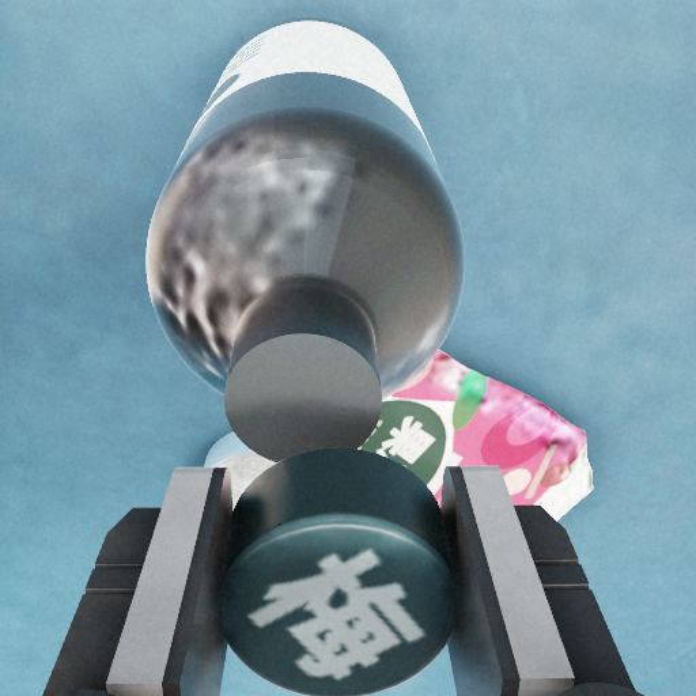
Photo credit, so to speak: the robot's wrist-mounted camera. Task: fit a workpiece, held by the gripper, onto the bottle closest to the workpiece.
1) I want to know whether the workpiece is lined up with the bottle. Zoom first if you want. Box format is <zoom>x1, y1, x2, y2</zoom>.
<zoom>110, 266, 540, 696</zoom>
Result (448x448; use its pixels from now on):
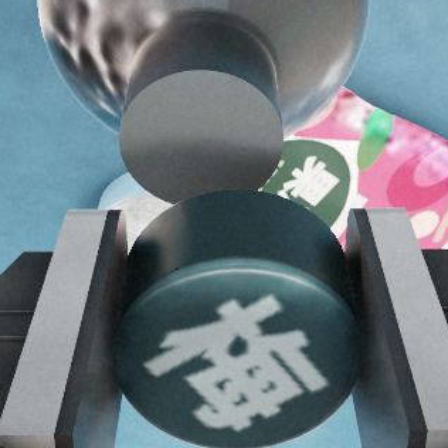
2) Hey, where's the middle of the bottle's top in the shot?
x=201, y=142
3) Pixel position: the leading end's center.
x=236, y=282
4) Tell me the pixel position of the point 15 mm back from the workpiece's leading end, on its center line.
x=238, y=366
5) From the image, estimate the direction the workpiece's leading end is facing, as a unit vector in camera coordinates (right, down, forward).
[-0.02, -0.44, 0.90]
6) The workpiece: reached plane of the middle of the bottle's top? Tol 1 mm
no
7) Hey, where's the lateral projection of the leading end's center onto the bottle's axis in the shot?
x=198, y=221
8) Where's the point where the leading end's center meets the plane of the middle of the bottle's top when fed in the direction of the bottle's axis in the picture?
x=234, y=198
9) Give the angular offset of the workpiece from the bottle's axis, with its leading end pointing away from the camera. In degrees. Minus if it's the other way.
3
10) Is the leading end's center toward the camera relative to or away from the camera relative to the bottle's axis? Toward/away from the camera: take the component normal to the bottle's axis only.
away
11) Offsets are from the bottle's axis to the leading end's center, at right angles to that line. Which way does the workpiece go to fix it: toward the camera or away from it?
Toward the camera, 10.2 mm.
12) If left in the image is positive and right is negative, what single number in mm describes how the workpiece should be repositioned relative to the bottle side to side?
+4.9 mm
